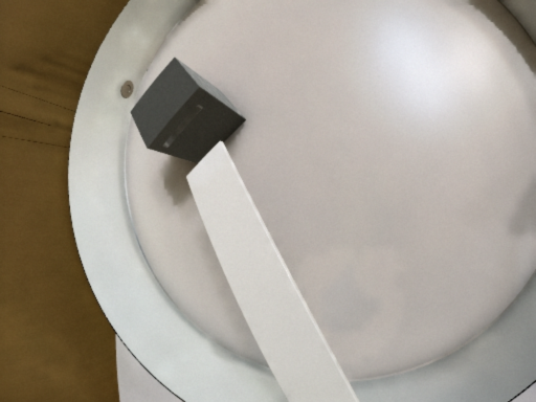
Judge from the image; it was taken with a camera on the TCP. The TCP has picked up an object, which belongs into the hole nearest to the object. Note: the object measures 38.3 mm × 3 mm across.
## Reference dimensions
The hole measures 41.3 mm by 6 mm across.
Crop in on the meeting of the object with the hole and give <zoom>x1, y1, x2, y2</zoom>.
<zoom>40, 70, 360, 390</zoom>
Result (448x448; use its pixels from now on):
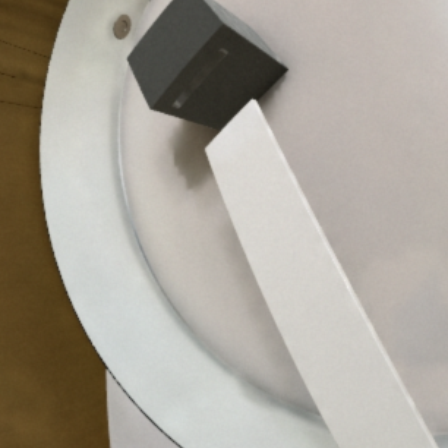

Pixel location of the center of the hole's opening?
(199, 79)

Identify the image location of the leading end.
(228, 124)

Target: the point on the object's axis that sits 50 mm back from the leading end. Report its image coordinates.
(265, 208)

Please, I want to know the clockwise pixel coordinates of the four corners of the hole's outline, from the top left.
(219, 50), (226, 54), (180, 106), (173, 104)

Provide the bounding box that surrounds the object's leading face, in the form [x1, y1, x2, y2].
[204, 98, 255, 148]

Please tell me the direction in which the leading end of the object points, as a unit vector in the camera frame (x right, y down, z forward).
[-0.44, -0.80, 0.41]

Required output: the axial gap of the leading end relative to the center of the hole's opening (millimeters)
39.4 mm

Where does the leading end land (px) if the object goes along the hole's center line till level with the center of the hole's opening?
(197, 76)

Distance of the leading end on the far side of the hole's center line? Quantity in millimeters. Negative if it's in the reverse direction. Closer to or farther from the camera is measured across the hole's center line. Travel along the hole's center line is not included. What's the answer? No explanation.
-2.8

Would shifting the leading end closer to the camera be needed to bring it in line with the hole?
no

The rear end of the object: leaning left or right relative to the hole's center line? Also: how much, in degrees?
left, 8.4°

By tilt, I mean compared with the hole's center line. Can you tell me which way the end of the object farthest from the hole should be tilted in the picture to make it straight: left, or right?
Right

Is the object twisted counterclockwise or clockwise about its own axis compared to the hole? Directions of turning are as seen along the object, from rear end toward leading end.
counterclockwise

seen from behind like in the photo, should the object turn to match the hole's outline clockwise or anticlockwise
clockwise
